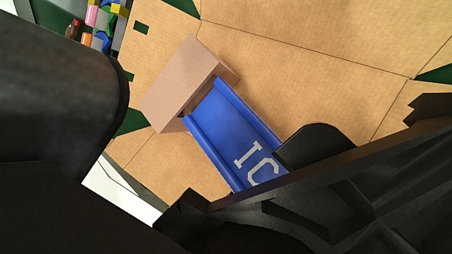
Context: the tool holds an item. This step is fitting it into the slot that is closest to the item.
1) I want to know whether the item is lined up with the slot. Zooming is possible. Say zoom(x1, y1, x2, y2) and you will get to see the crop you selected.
zoom(150, 50, 310, 210)
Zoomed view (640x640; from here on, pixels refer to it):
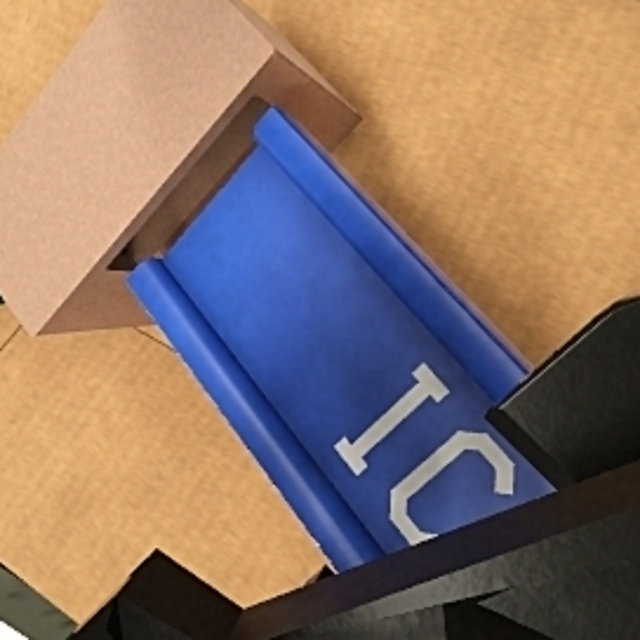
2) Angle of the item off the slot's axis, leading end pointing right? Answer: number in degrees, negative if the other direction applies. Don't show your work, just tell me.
+1
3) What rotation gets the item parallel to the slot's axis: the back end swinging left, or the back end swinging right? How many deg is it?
right, 1°
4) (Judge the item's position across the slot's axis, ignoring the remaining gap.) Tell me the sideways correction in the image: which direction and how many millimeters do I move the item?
Left, 2 mm
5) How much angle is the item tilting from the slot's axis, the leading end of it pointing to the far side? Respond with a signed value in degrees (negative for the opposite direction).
+6
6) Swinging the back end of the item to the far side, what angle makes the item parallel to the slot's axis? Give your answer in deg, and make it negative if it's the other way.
+6
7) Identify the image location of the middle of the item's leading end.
(210, 202)
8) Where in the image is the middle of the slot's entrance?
(191, 190)
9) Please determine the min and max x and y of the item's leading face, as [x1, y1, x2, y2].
[123, 103, 300, 286]
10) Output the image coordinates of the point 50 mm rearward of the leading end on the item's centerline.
(325, 340)
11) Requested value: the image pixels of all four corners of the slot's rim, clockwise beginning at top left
(254, 93), (280, 109), (139, 271), (104, 270)
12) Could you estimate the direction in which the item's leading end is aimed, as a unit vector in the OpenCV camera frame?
[-0.60, -0.72, 0.34]
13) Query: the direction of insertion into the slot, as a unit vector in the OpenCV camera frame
[-0.64, -0.73, 0.23]
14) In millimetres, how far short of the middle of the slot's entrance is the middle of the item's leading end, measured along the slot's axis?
7 mm
